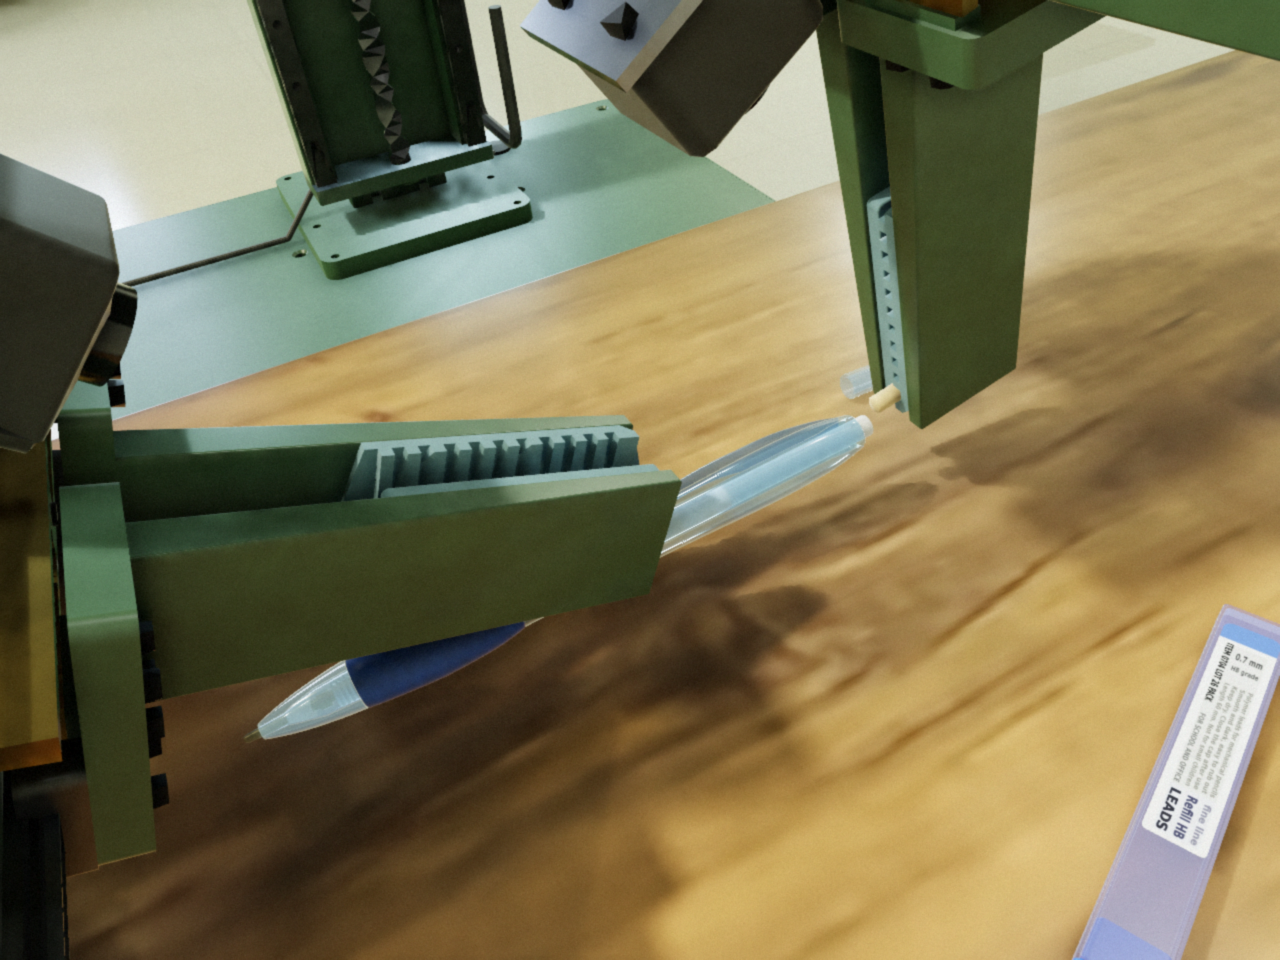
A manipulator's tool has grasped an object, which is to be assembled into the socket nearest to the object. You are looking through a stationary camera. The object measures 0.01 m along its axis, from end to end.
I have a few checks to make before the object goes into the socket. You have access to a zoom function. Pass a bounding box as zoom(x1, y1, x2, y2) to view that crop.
zoom(810, 360, 910, 460)
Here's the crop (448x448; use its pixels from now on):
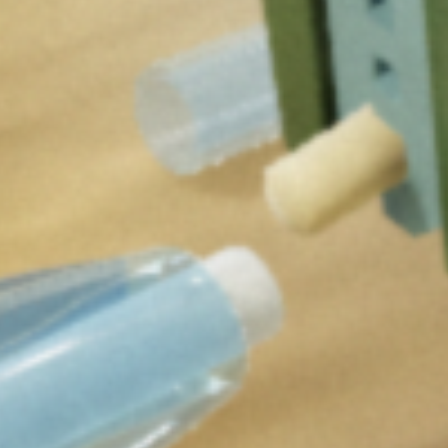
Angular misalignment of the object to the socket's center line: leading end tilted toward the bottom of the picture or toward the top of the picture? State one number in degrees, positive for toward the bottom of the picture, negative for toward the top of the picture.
5
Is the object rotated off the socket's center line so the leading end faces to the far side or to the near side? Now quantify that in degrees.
Far side, 4°
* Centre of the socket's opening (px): (254, 290)
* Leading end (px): (286, 204)
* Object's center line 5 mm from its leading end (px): (378, 147)
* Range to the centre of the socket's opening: 18.7 cm
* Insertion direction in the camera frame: [-0.87, 0.43, -0.24]
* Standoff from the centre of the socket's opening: 2.9 mm
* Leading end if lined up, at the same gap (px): (309, 262)
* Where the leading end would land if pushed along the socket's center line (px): (231, 232)
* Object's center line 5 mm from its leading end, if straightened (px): (380, 157)
